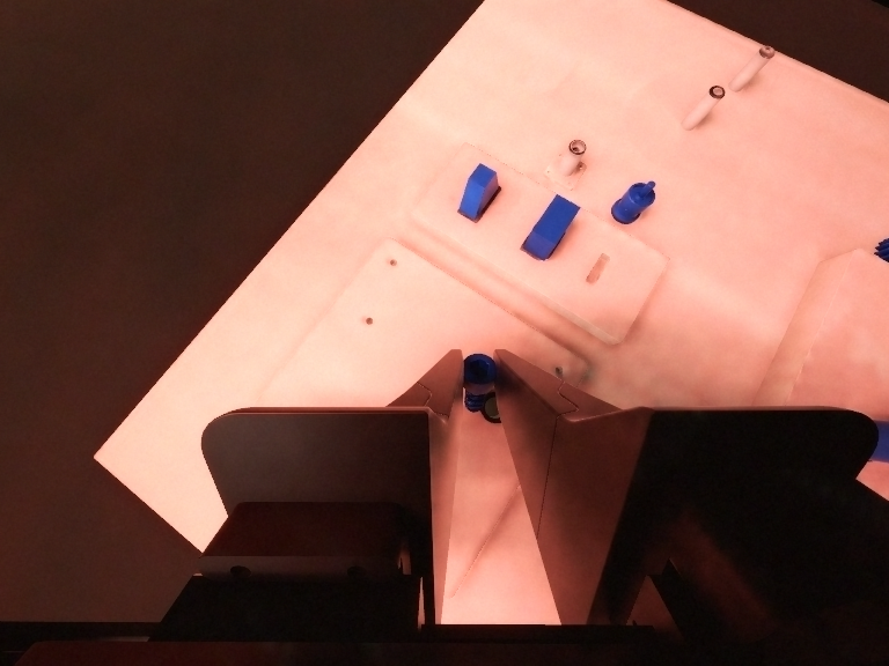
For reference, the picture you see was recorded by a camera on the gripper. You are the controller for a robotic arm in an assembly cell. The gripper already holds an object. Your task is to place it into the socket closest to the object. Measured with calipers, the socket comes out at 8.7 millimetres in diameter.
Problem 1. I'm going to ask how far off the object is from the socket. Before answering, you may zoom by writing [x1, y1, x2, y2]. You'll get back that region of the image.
[400, 350, 520, 470]
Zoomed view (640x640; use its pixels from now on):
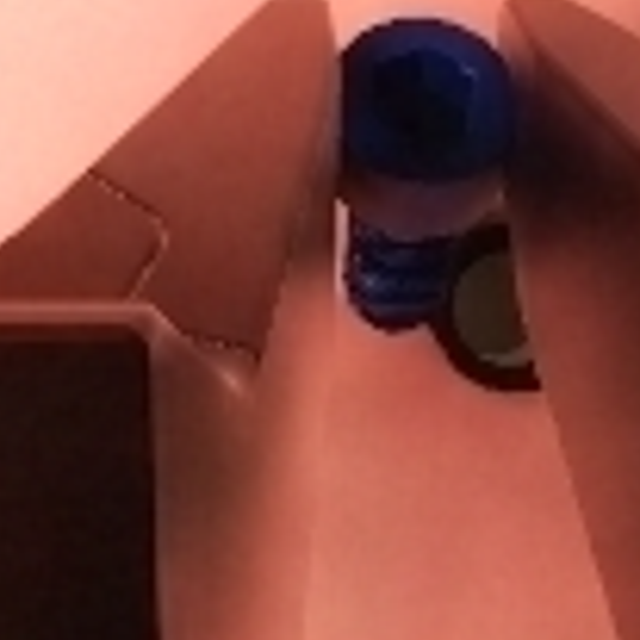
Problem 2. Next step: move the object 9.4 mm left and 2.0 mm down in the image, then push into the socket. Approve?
No. That move goes the wrong way. Swing the object's tail end 26° down in the image, pivoting on its leading end. Move the object 9.4 mm right and 2.0 mm down in the image. Then slide it straight in.
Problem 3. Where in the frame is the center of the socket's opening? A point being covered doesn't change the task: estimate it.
(508, 308)
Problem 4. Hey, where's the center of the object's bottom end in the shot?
(394, 283)
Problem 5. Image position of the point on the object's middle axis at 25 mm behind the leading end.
(419, 118)
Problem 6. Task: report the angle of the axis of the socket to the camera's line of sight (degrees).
9°
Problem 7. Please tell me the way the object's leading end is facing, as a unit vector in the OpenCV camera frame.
[0.01, 0.62, 0.79]
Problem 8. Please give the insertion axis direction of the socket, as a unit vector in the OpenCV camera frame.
[0.01, 0.20, 0.98]
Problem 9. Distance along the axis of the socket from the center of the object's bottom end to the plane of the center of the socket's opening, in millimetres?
Unclear from nearly end-on: probably 2 to 16 mm. A look from the side would settle it.
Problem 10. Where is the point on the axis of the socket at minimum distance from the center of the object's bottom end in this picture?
(517, 310)
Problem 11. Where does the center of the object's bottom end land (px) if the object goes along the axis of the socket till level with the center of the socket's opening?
(389, 282)
